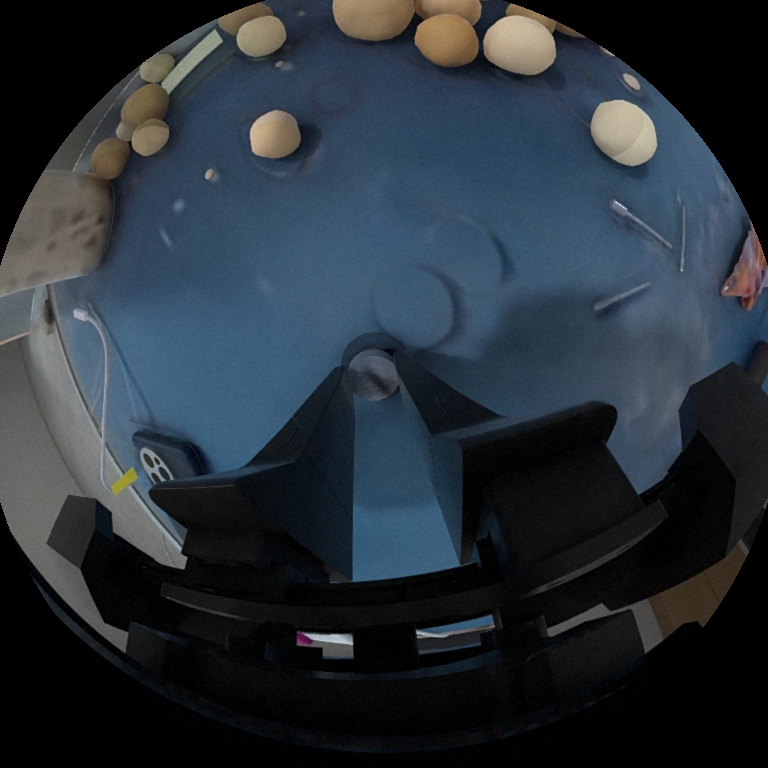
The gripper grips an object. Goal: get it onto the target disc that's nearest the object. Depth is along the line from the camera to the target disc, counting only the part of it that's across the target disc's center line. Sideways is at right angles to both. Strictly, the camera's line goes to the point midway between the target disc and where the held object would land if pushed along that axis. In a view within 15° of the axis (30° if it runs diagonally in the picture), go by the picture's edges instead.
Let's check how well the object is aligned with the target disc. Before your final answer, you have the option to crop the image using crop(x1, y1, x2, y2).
crop(310, 280, 450, 420)
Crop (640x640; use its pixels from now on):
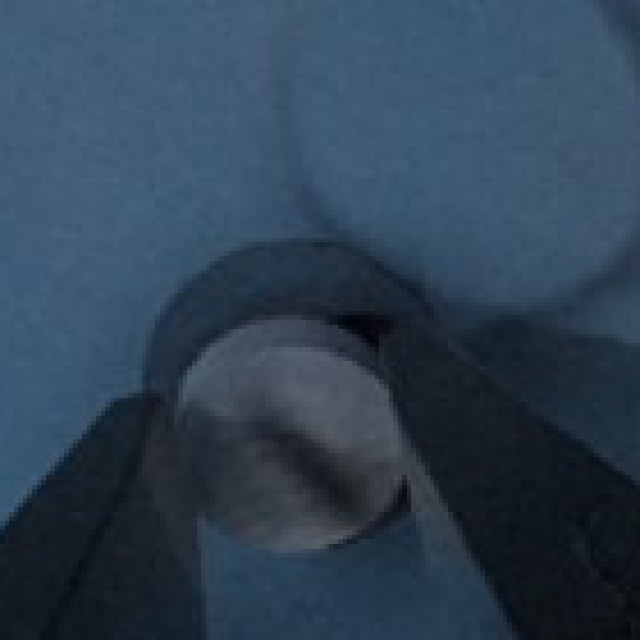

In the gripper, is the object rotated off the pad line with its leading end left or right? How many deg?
0°

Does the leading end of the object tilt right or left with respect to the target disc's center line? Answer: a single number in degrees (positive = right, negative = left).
-16
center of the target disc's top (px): (296, 401)
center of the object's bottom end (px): (289, 420)
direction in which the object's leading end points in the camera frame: [-0.06, -0.52, 0.85]
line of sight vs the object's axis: 29°
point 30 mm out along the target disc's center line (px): (219, 527)
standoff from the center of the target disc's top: 5.7 mm
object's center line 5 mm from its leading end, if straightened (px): (278, 439)
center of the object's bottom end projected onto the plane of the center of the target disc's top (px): (300, 401)
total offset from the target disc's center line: 0.4 mm
